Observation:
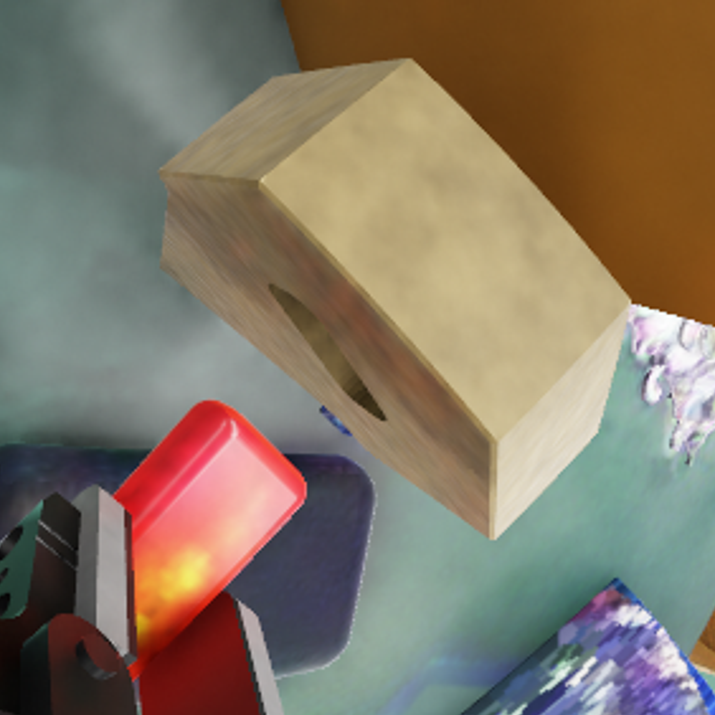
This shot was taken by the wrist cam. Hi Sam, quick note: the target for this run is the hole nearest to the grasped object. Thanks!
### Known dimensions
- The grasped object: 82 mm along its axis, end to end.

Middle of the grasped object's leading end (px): (266, 438)
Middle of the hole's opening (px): (328, 354)
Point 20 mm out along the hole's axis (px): (241, 434)
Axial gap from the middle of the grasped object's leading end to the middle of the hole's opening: 18 mm
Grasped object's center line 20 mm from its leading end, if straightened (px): (175, 521)
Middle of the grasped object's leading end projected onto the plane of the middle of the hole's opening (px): (344, 367)
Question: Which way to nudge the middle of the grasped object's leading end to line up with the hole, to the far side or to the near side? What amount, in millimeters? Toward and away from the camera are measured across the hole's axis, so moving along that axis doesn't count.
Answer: 2 mm to the far side
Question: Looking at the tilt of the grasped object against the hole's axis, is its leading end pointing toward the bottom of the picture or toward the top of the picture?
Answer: Up
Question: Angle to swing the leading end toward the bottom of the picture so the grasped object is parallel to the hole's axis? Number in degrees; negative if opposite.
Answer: 5
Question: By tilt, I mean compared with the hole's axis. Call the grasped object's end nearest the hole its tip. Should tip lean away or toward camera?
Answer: away
